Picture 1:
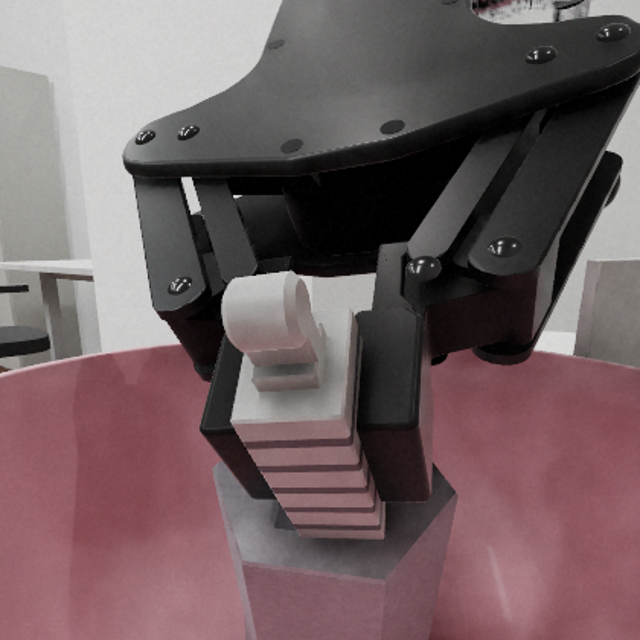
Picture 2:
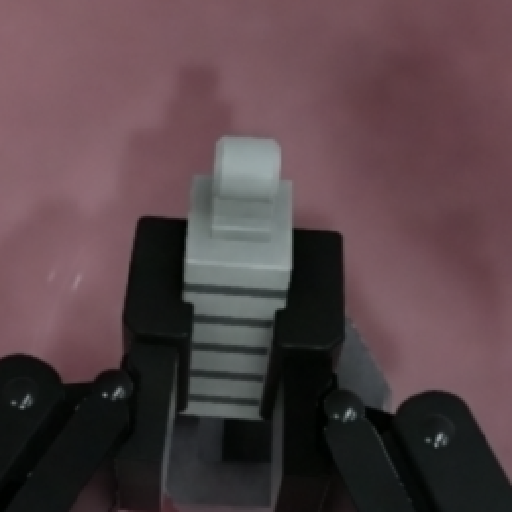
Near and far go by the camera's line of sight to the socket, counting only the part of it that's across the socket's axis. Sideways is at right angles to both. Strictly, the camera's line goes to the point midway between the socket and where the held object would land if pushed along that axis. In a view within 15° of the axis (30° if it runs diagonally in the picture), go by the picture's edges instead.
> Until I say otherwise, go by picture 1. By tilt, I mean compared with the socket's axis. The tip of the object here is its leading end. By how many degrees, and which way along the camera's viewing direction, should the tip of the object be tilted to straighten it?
18° toward the camera
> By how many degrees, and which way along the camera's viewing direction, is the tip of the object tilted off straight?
18° away from the camera
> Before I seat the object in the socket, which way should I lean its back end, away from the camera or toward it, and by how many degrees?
Away from the camera, by 18 degrees.
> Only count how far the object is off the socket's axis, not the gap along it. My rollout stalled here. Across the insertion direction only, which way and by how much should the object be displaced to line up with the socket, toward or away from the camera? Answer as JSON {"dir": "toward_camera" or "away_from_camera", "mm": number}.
{"dir": "away_from_camera", "mm": 3}
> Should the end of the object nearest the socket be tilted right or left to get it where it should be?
left
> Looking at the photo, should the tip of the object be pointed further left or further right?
It should be pointed further left.
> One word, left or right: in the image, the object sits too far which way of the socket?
right
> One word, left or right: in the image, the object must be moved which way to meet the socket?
left
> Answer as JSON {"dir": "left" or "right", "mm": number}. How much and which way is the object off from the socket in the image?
{"dir": "right", "mm": 2}
